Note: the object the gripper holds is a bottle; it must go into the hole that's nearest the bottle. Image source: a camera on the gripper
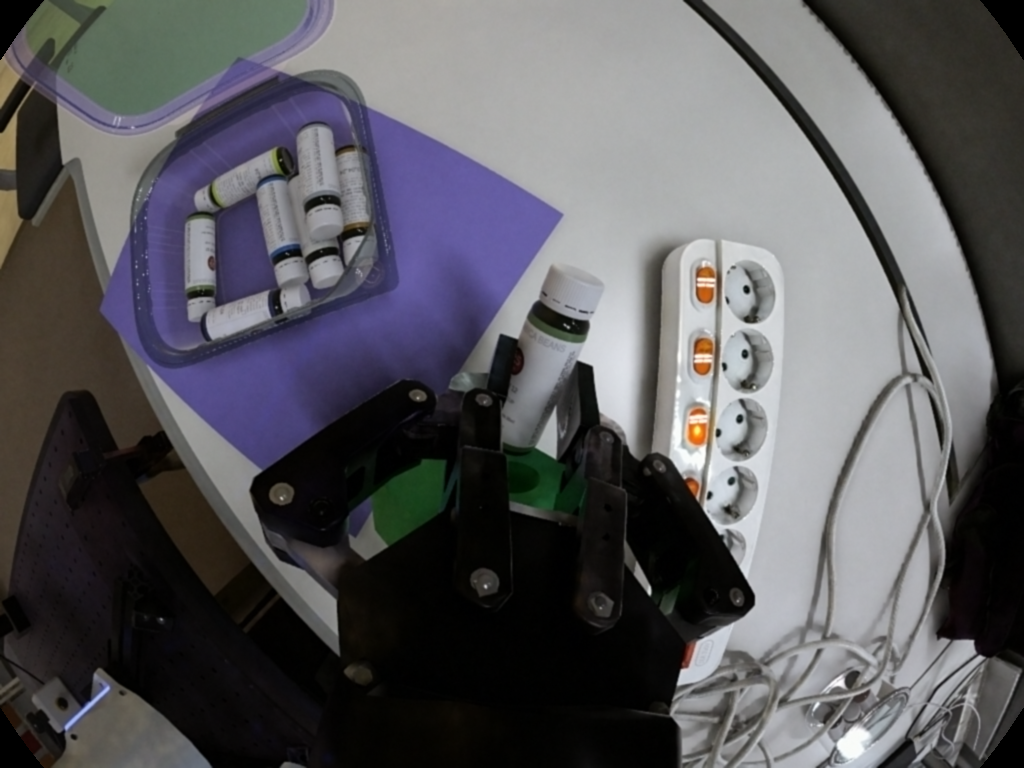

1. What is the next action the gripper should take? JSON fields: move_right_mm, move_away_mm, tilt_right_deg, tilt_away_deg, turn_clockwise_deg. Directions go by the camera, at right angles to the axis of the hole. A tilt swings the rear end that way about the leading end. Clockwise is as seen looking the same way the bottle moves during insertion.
{"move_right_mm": 2.3, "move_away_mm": -10.8, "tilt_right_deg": -15, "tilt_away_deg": 9, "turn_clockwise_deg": 0}
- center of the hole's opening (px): (510, 476)
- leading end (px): (508, 440)
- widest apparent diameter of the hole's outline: 59 px
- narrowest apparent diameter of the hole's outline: 32 px
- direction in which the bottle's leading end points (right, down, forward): [-0.32, 0.82, 0.48]
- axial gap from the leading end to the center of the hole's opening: 0.012 m
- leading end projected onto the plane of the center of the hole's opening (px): (506, 463)
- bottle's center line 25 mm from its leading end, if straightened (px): (513, 387)
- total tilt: 17 degrees
